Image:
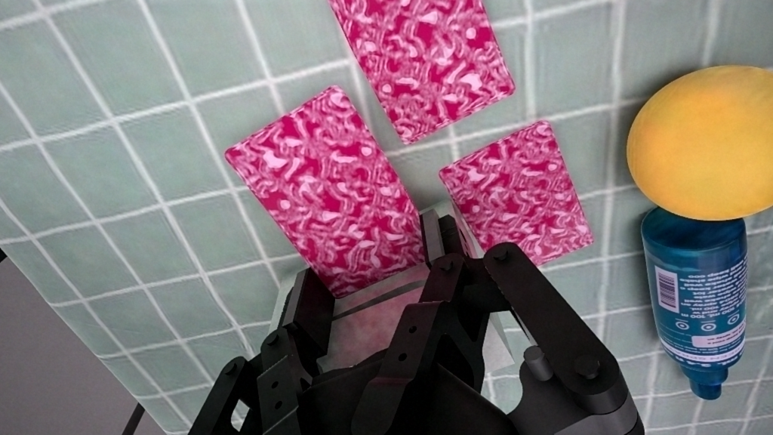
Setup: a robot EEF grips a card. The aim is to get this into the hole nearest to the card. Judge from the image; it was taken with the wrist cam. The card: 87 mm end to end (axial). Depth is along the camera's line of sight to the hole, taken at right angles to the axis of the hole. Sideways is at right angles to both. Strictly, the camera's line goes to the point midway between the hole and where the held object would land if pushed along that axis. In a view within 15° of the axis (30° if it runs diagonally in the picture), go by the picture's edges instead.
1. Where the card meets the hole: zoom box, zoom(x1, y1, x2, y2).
zoom(180, 100, 490, 410)
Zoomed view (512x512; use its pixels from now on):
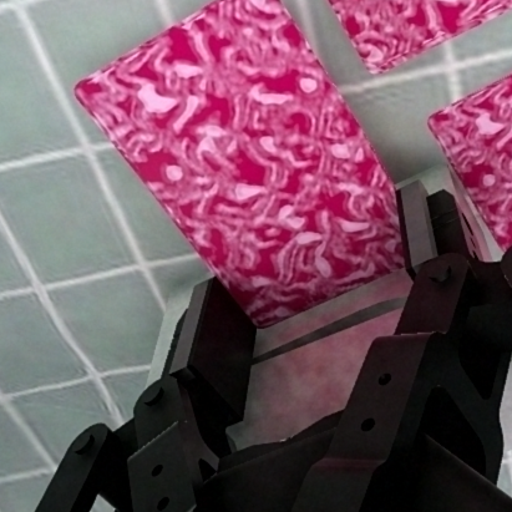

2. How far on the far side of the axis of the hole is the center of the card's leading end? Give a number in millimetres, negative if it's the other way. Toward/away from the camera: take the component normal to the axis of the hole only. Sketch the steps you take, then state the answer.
Leading end at x=344, y=294, hole at x=309, y=336
Gap along the axis ≈ 0.3 mm
Pushed straight in, it lands at x=345, y=295
Its miss has a component of 11.1 px farther from the camera
Scale that way ≈ 2.16 px/mm
Offset = 11.1 / 2.16 = 5.1 mm
Answer: +5.1

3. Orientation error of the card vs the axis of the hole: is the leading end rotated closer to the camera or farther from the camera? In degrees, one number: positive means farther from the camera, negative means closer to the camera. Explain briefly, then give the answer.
If it were straight, the card would be seen about 54° from end-on
It's seen about 57° from end-on
Its rear end leans 57 - 54 = 3° farther from the camera, so its leading end points closer to the camera
Answer: -3
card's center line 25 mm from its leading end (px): x=299, y=229
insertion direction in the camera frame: [0.48, 0.73, 0.49]
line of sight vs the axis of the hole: 53 degrees
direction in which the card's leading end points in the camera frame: [0.48, 0.76, 0.43]
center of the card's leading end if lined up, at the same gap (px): x=309, y=335
